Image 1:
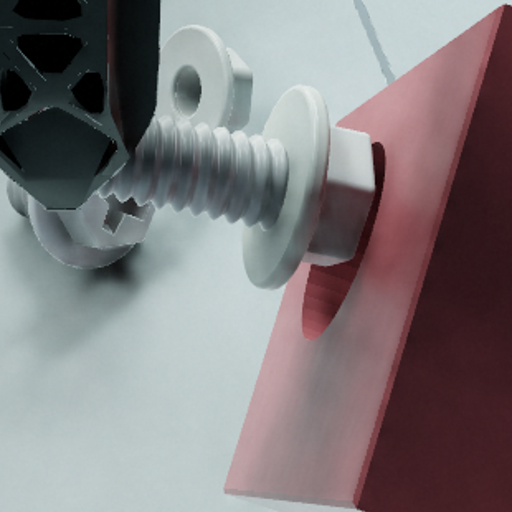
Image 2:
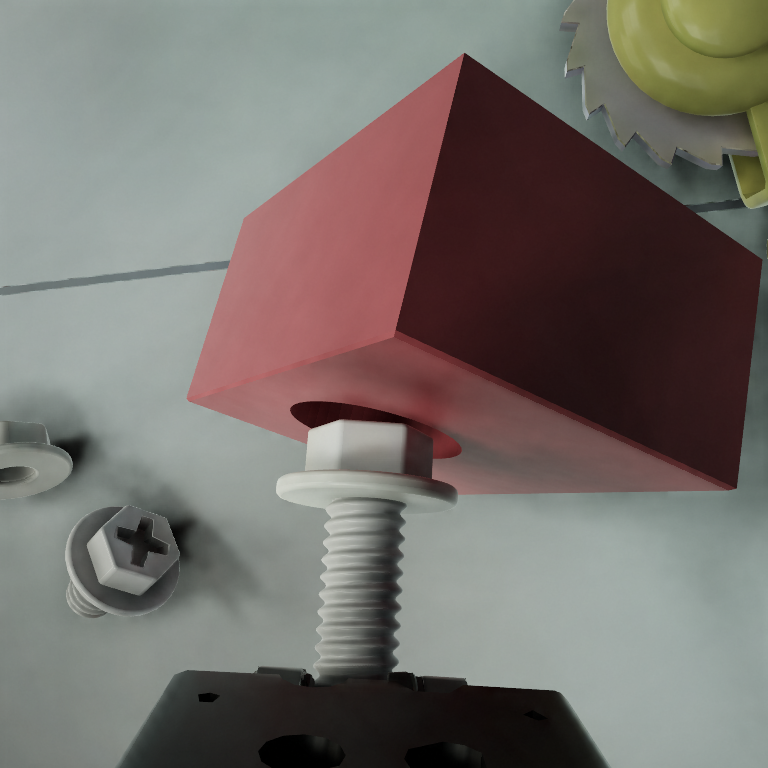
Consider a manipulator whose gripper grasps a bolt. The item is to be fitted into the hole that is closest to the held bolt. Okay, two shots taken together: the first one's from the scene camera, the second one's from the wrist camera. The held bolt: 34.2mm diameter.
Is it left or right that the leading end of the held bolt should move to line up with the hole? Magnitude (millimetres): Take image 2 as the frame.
Right, 1 mm
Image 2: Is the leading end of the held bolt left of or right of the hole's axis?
Left
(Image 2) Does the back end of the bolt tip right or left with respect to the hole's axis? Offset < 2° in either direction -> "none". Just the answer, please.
Right
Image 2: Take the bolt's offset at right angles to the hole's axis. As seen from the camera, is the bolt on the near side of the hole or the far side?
near
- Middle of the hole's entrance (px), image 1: (342, 241)
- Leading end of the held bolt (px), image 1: (351, 202)
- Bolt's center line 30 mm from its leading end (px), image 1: (180, 165)
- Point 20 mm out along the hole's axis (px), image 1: (233, 202)
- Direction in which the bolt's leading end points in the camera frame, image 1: [0.94, 0.18, 0.27]
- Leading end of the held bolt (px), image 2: (371, 431)
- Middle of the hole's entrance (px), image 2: (375, 432)
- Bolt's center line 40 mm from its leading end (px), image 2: (357, 648)
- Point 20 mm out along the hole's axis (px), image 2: (351, 528)
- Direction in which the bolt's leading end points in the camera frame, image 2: [0.06, -0.96, 0.27]
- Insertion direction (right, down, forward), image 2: [0.23, -0.93, 0.28]
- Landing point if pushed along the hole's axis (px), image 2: (374, 420)
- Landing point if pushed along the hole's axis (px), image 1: (363, 206)
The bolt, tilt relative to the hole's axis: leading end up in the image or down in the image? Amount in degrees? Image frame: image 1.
Up, 8°
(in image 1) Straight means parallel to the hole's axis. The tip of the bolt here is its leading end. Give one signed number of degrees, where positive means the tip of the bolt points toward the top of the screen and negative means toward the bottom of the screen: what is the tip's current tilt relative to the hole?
8
